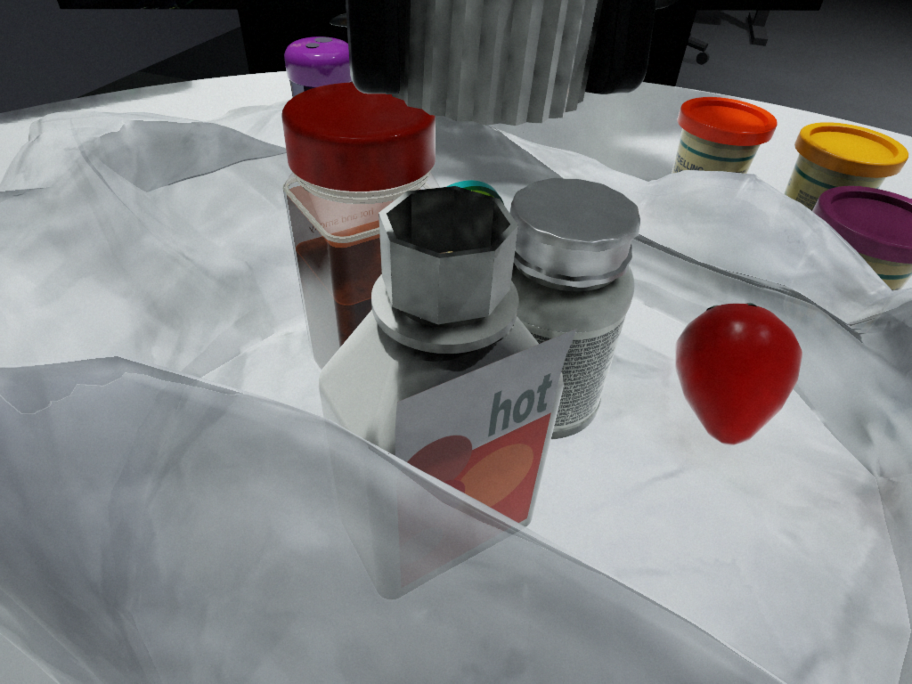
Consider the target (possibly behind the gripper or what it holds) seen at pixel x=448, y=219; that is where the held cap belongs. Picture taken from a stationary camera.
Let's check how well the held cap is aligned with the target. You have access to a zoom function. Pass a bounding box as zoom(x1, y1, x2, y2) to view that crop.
zoom(330, 0, 820, 490)
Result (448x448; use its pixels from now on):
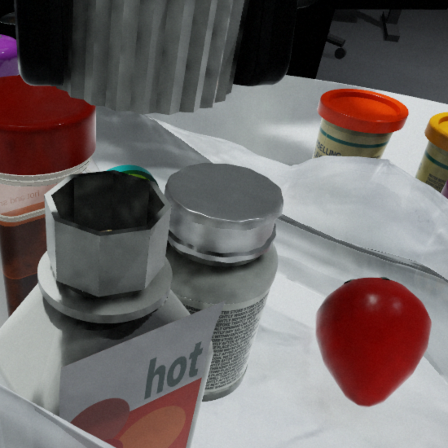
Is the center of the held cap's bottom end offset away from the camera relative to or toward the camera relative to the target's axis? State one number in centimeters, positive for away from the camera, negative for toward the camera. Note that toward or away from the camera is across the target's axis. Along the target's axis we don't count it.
-0.17
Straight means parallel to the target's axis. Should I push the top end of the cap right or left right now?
Left
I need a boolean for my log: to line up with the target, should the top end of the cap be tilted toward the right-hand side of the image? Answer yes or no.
no
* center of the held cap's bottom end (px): (139, 77)
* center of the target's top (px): (107, 200)
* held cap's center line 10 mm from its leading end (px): (146, 15)
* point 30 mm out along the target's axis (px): (113, 52)
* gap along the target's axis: 2.66 cm
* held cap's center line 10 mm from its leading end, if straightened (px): (144, 15)
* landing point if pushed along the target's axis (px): (130, 205)
